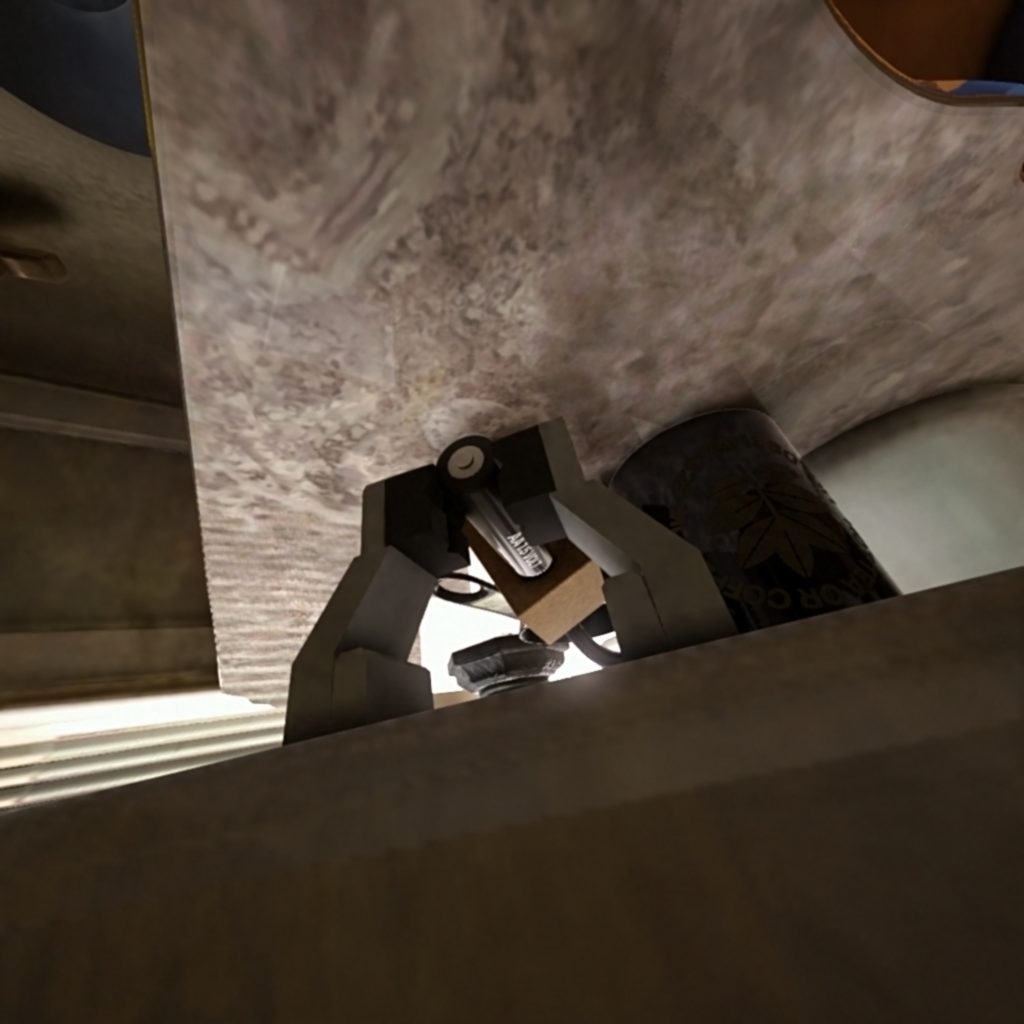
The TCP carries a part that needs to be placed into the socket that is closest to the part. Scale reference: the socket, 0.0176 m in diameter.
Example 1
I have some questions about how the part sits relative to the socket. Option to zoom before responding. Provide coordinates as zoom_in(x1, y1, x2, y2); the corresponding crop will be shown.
zoom_in(440, 450, 610, 620)
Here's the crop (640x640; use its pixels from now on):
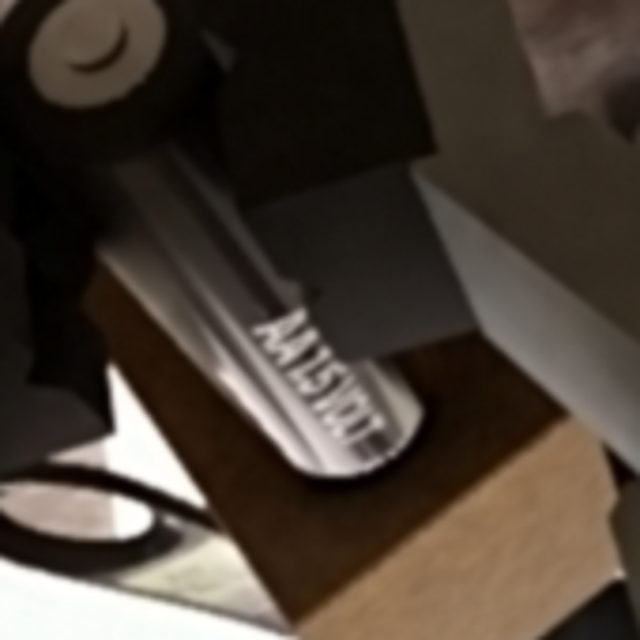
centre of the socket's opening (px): (336, 389)
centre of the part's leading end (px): (343, 393)
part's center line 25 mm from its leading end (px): (244, 253)
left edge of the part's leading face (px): (258, 403)
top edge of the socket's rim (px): (334, 292)
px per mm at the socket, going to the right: 11.9
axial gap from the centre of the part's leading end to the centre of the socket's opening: 2.3 mm
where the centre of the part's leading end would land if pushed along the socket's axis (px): (350, 403)

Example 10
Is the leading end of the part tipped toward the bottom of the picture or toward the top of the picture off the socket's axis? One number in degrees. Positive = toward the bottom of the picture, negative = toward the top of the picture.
0

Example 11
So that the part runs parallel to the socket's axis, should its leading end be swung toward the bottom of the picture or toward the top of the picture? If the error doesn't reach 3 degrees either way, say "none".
none

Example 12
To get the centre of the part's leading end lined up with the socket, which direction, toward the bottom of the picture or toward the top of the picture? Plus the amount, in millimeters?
up, 1.4 mm

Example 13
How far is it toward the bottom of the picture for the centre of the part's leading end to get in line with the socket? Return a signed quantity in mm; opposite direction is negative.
-1.4
